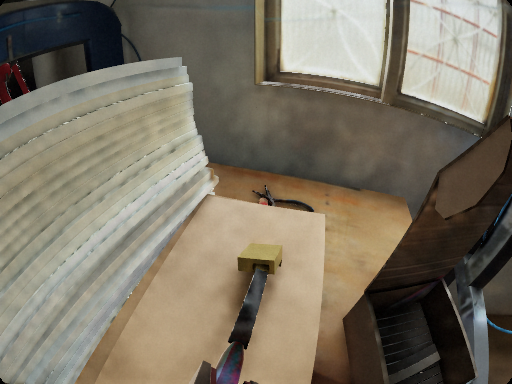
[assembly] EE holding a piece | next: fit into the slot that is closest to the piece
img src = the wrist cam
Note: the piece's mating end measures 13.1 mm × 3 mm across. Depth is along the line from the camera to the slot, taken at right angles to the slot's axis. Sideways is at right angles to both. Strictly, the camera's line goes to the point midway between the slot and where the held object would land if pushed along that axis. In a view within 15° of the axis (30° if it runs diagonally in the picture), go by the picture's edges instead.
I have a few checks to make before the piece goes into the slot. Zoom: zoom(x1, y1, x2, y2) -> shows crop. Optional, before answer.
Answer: zoom(210, 230, 310, 330)
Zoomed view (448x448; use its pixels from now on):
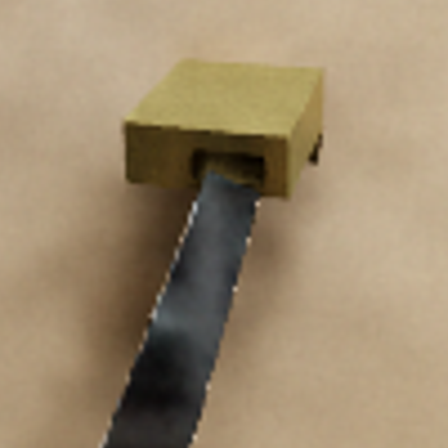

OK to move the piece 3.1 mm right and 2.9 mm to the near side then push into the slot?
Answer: No. That move goes the wrong way. Tilt the piece's rear end 7 degrees left, pivoting on its leading end. Turn it 25 degrees counterclockwise, as seen from its rear end. Move the piece 3.1 mm left and 2.9 mm to the near side. Then push it straight in.

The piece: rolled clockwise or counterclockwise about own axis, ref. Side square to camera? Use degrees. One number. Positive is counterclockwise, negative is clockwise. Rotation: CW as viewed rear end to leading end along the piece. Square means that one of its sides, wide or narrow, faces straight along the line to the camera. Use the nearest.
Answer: -9
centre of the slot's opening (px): [227, 167]
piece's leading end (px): [232, 185]
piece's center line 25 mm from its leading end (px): [214, 243]
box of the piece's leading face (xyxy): [203, 168, 261, 202]
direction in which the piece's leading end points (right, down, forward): [0.17, -0.14, 0.98]
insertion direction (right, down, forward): [0.29, -0.11, 0.95]
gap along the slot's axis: 0.9 mm
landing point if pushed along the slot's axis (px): [233, 183]
